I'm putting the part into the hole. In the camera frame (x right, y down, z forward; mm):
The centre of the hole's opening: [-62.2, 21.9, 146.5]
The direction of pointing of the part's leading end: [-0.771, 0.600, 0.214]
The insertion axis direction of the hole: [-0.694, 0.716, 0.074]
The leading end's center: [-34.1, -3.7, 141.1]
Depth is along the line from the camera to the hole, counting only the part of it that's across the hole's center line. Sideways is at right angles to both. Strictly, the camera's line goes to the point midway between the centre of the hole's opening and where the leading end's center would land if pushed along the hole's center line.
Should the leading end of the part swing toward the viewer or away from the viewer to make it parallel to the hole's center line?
Toward
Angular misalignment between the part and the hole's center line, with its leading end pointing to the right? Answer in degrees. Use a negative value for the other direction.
-6
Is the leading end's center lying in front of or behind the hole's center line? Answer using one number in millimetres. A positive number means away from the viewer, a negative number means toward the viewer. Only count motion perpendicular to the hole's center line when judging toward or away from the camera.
-3
